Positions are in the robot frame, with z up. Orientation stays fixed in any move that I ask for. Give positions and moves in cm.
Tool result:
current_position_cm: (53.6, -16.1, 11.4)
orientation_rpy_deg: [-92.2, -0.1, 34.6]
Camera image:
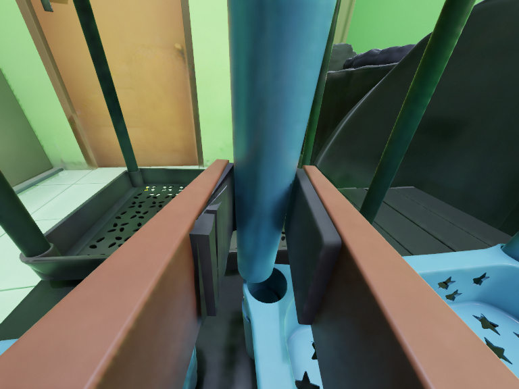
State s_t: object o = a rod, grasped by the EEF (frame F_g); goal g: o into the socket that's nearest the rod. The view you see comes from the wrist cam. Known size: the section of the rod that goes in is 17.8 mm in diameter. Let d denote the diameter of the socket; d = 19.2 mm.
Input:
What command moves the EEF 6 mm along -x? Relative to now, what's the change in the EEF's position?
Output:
(-0.6, 0.0, 0.0)
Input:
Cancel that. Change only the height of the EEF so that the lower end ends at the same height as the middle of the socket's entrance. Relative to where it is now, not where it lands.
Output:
(0.0, 0.0, -0.3)
